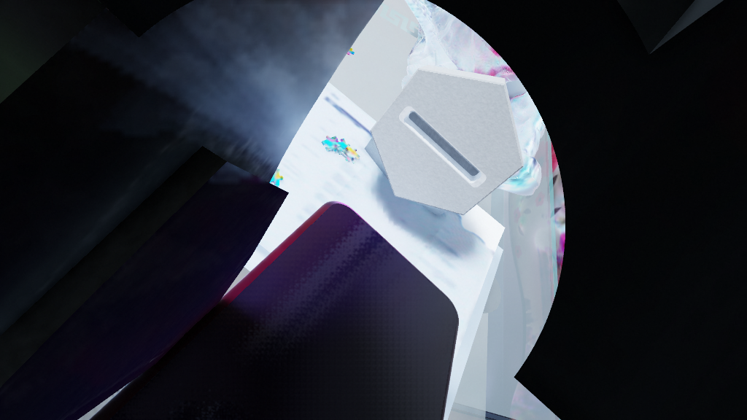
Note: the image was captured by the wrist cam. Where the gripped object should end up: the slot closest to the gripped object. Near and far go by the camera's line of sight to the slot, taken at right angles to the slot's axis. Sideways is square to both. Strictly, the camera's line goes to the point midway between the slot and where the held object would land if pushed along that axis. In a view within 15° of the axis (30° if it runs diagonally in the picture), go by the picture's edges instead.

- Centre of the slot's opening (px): [442, 147]
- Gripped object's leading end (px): [395, 256]
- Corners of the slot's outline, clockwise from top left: [412, 108], [483, 174], [471, 184], [401, 120]
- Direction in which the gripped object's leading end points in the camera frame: [0.34, -0.44, 0.83]
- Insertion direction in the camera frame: [0.33, -0.44, 0.83]
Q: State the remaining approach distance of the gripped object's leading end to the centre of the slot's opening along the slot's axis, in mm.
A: Hard to tell at this size: probably 138 to 169 mm. A closer look would help.
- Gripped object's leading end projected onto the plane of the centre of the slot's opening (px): [446, 153]
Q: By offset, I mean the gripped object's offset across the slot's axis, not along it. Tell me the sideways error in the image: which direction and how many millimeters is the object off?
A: Right, 5.4 mm
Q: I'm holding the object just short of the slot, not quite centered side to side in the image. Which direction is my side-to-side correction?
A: Leftward.
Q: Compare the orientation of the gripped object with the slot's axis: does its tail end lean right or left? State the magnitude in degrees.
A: 0°
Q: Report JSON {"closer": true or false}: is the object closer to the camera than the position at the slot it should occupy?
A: {"closer": false}
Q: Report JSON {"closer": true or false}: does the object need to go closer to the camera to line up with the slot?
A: {"closer": true}
